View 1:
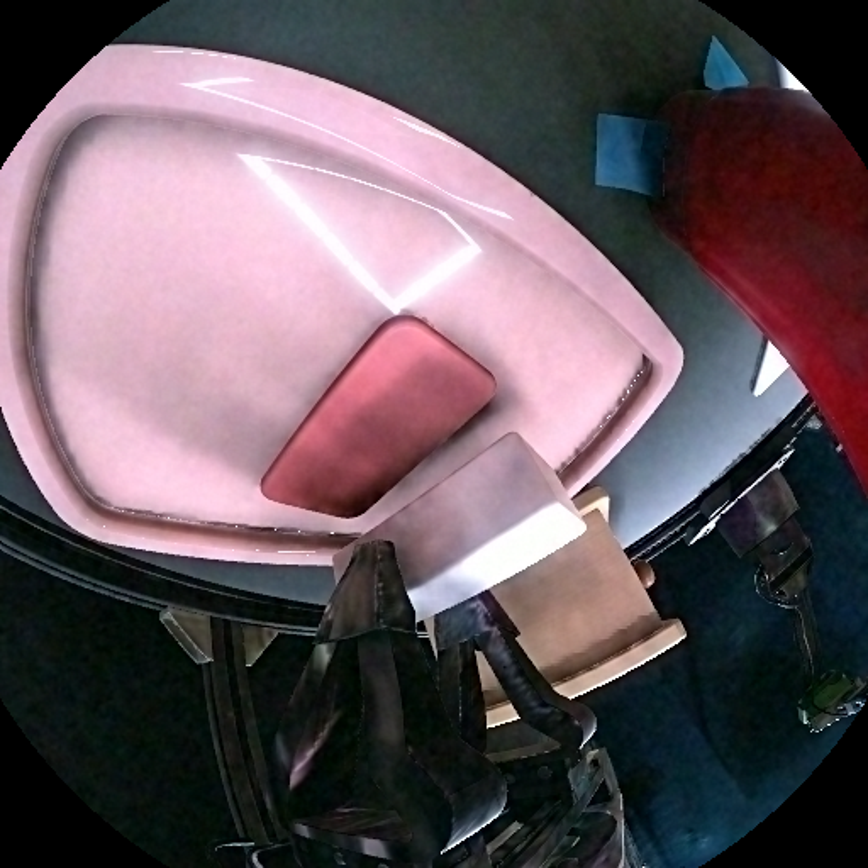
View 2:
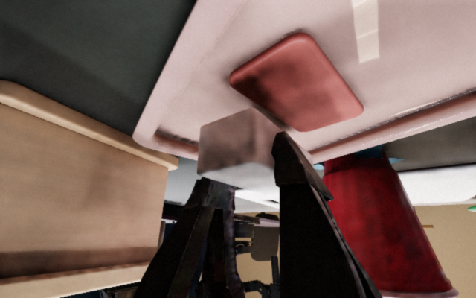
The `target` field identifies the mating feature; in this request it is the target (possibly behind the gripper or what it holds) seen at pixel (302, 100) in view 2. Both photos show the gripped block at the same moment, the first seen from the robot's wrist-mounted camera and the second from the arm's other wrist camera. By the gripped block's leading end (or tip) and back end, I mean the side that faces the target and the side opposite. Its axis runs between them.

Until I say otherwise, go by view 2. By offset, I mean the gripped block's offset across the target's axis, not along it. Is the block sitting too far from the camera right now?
Yes
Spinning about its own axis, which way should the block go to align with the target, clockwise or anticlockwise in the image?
It should go anticlockwise.
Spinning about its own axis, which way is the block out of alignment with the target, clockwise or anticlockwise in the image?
It's out clockwise.
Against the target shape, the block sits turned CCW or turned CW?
CW
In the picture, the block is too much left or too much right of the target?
Too much left
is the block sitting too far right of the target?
no
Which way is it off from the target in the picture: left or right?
Left
